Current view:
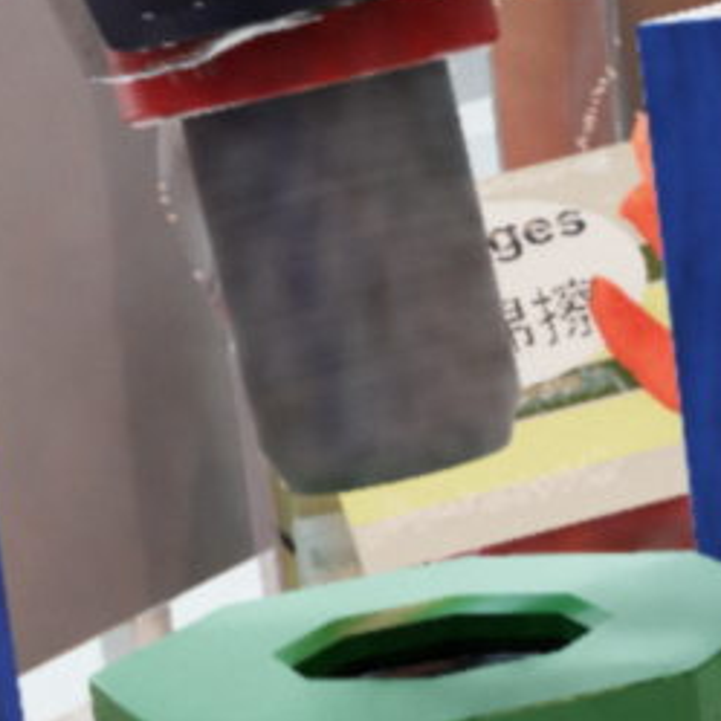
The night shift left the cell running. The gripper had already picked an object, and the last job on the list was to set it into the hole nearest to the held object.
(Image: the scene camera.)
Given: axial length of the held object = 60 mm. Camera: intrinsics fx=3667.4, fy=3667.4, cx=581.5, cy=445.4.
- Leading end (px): (402, 469)
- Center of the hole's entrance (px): (440, 638)
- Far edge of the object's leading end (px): (401, 456)
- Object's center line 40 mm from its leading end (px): (303, 44)
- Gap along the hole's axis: 16 mm
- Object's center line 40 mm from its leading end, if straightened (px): (346, 37)
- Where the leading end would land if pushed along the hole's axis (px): (423, 637)
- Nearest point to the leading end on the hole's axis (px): (418, 469)
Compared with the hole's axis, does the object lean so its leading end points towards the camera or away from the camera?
Towards
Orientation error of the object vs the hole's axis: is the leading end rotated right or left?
Right
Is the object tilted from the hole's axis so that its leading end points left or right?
Right
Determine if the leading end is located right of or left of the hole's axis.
Left
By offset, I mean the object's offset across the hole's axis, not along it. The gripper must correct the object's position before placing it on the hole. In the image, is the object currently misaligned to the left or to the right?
To the left
